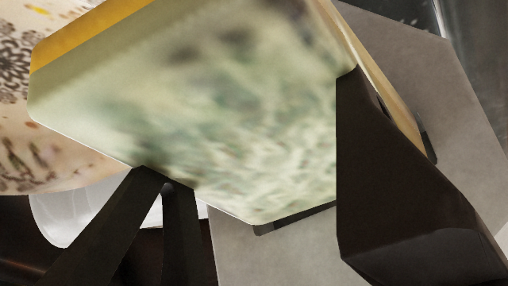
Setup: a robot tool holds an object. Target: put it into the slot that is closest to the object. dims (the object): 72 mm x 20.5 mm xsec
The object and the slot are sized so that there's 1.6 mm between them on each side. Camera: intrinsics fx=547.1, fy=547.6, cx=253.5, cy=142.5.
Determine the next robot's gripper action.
Turn the object 4° counterclockwise, as seen from its rear end. Then guide it straight in.

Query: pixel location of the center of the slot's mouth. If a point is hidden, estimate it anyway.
[332, 175]

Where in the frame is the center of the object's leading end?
[332, 176]

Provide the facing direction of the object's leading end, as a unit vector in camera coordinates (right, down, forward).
[0.52, 0.37, 0.77]

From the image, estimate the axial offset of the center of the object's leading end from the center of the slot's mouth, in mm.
0.7 mm

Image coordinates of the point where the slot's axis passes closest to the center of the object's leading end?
[332, 174]

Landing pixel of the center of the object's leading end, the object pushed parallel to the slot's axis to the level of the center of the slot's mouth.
[333, 176]

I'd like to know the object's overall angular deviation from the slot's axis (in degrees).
1°
